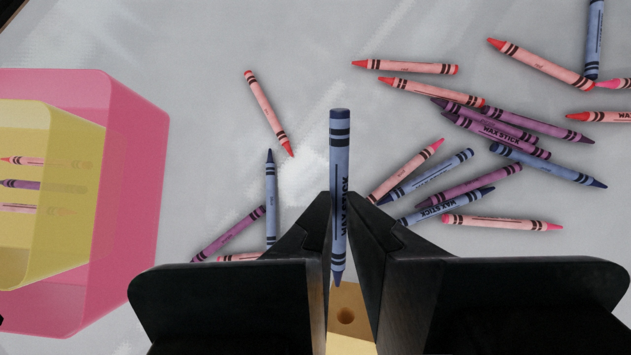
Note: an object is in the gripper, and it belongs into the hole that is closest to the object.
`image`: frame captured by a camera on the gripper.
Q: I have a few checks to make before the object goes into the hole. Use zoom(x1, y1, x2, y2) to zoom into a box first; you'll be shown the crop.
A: zoom(270, 220, 400, 350)
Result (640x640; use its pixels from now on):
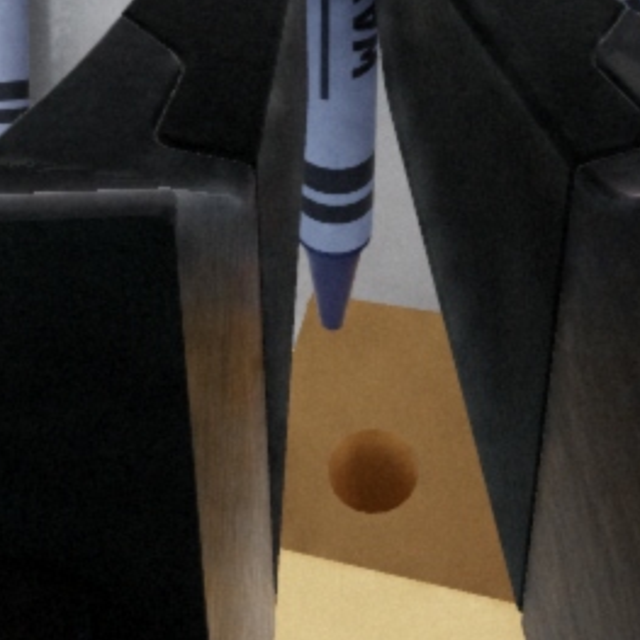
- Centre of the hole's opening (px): [373, 470]
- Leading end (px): [332, 324]
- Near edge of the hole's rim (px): [380, 513]
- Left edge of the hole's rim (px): [328, 476]
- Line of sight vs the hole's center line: 36 deg
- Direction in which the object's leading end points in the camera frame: [0.03, 0.91, 0.40]
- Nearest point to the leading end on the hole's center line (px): [354, 352]
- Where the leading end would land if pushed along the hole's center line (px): [351, 440]
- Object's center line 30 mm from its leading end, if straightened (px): [296, 109]
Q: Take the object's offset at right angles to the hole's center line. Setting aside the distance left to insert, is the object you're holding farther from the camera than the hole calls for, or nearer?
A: Farther
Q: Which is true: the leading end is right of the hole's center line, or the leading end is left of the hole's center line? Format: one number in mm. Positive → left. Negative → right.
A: 1.9
